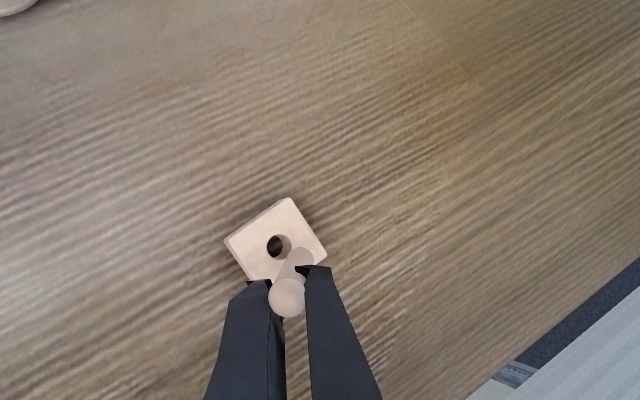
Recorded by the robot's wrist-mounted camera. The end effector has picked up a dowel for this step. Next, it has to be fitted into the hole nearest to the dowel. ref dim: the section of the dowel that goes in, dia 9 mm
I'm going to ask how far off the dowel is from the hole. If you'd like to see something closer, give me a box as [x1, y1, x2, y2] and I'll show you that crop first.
[230, 180, 390, 340]
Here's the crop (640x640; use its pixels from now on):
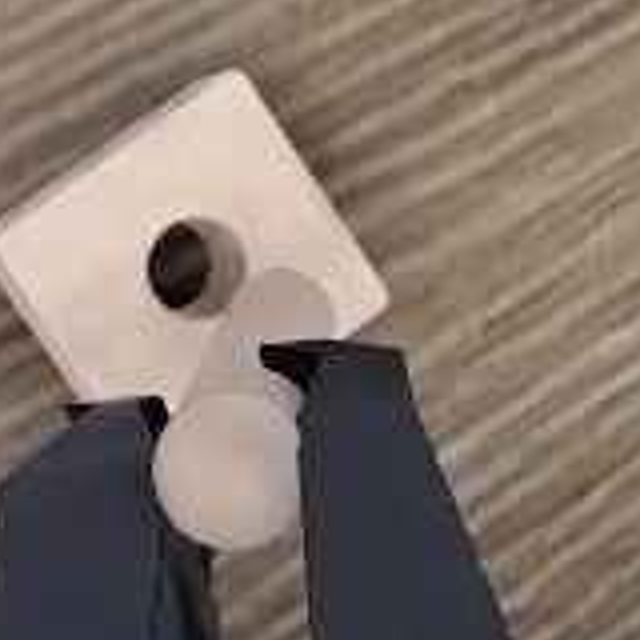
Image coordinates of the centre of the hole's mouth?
(198, 268)
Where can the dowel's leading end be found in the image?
(281, 322)
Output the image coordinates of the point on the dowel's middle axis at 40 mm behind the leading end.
(238, 427)
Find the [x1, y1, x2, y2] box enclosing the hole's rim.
[148, 217, 247, 319]
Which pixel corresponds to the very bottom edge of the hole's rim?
(197, 320)
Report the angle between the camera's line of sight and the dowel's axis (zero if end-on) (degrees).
9.8°
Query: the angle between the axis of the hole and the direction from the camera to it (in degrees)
13.1°
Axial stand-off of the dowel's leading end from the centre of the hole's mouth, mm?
Unclear from nearly end-on: about 28 to 48 mm. A side view would help.
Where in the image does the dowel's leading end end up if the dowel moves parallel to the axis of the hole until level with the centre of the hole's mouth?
(193, 306)
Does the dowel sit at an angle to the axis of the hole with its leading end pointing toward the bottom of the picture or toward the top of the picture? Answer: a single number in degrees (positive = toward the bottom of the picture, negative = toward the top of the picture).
-6.2
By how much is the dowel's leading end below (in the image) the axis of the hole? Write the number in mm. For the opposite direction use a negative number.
+3.7
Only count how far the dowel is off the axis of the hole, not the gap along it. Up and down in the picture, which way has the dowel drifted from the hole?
Down
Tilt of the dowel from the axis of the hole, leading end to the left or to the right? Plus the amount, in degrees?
Right, 19.1°
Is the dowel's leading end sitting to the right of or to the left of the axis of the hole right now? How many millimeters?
Left, 0.4 mm
